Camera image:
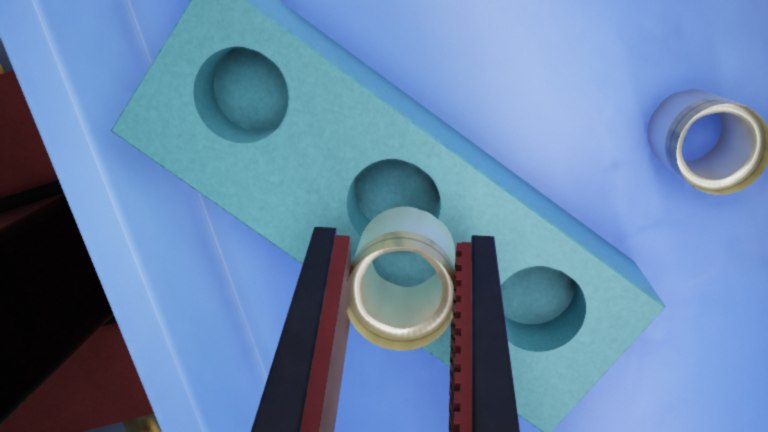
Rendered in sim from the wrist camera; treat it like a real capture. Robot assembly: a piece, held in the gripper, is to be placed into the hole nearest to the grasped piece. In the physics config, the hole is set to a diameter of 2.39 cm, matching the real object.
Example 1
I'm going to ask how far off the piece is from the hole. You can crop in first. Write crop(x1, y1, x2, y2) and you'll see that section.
crop(270, 110, 540, 380)
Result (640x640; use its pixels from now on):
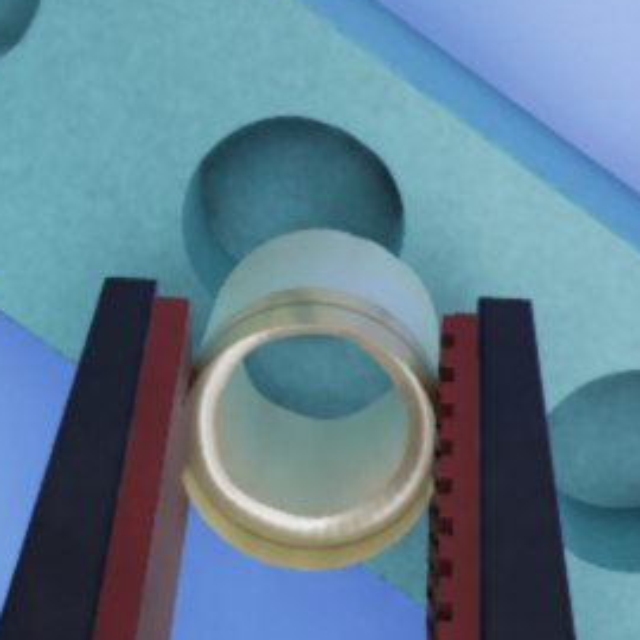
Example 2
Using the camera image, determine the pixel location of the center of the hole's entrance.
(292, 225)
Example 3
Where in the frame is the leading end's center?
(323, 337)
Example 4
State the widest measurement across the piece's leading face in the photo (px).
228
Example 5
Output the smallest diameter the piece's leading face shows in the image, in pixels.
213
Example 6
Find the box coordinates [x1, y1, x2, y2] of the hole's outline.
[182, 115, 404, 331]
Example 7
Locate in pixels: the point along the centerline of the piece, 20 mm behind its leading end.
(313, 408)
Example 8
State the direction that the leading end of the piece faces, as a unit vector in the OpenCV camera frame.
[0.07, -0.28, 0.96]
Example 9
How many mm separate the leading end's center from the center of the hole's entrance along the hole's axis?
11.4 mm
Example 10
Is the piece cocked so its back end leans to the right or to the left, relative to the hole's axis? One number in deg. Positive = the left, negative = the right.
0
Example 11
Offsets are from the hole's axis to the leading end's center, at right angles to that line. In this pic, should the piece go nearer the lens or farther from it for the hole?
Nearer
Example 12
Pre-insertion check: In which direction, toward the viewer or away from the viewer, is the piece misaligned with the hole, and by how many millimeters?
Away from the viewer, 7.8 mm
